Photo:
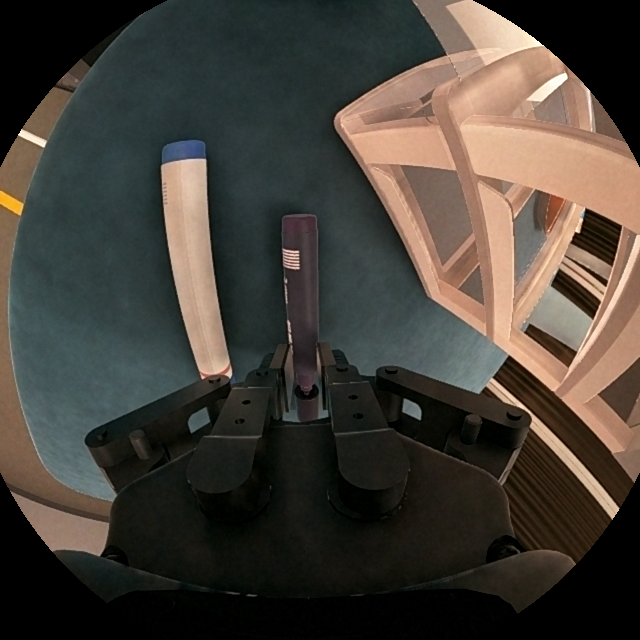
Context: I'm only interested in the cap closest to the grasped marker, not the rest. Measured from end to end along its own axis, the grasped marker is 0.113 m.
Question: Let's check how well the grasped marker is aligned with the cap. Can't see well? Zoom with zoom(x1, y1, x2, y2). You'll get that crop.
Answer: zoom(280, 360, 380, 460)
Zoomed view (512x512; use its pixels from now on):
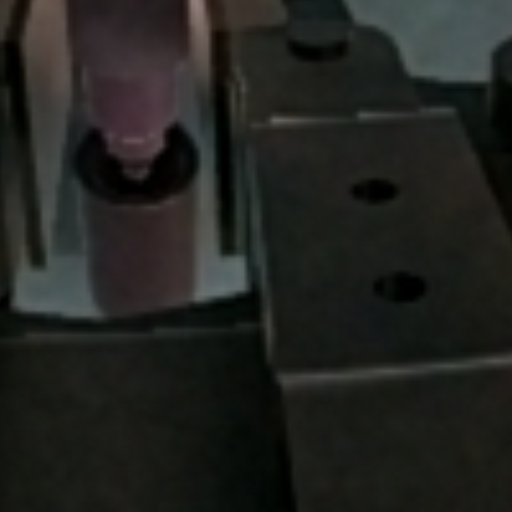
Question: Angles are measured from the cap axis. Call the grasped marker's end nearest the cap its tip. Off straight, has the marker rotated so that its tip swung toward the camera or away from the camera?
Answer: Toward the camera
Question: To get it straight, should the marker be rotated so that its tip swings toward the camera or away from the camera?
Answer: Away from the camera
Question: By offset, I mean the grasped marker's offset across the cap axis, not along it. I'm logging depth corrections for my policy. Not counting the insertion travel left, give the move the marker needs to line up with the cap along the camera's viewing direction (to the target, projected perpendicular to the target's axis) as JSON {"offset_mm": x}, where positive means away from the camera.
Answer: {"offset_mm": 5.5}
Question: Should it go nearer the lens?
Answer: No
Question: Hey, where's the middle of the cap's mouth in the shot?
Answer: [136, 158]
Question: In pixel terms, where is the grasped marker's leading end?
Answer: [137, 176]
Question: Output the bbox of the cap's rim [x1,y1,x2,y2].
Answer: [91, 124, 182, 193]
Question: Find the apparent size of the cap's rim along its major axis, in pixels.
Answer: 92
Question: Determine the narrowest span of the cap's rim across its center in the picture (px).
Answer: 69
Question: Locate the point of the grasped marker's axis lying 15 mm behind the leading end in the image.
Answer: [132, 96]
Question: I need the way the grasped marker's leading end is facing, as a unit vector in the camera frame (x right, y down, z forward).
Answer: [0.00, 0.86, 0.51]
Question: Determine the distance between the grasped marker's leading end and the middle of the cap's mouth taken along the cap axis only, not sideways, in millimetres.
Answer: 2.8
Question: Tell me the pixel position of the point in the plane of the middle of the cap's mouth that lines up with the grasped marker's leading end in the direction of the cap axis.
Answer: [138, 188]
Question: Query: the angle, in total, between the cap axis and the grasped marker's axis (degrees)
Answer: 3
